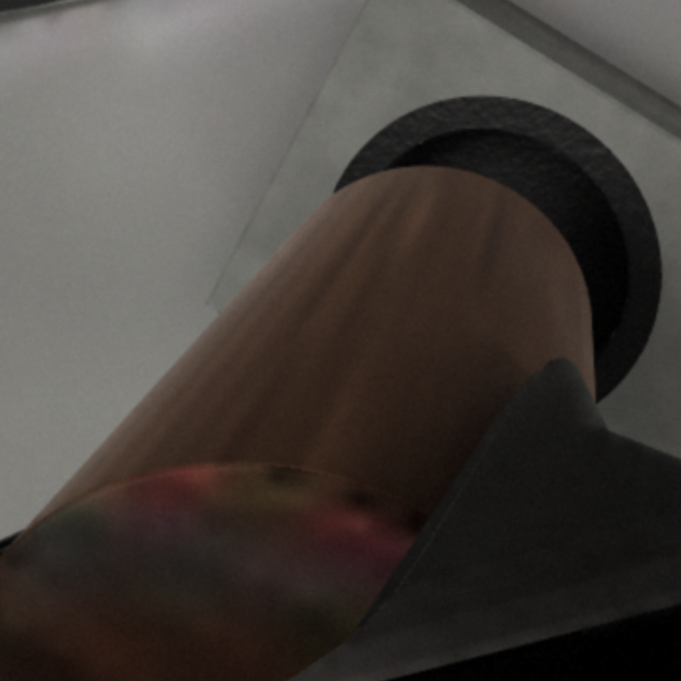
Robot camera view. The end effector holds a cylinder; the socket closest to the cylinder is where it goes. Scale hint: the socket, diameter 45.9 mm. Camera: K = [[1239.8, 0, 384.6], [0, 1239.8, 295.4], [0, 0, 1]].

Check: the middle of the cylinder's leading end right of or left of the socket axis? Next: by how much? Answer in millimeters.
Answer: Left, 0.5 mm
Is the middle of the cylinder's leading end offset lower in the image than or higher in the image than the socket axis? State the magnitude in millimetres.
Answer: Higher, 0.3 mm
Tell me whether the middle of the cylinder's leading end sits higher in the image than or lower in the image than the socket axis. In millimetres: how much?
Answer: Higher, 0.3 mm
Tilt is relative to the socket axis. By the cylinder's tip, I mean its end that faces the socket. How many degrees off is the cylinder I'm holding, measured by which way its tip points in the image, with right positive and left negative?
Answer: -9°
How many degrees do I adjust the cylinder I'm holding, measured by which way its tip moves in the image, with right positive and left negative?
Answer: 9°
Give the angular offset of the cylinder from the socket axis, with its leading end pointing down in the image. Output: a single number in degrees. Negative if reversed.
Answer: -1
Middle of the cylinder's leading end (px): (428, 324)
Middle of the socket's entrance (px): (483, 271)
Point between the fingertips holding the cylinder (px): (303, 483)
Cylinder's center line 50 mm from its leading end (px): (372, 479)
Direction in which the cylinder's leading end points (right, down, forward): [0.14, -0.28, 0.95]
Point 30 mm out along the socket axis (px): (436, 322)
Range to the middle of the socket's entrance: 20.0 cm
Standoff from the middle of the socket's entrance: 32.2 mm
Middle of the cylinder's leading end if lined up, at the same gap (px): (431, 326)
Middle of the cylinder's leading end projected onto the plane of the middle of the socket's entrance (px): (480, 269)
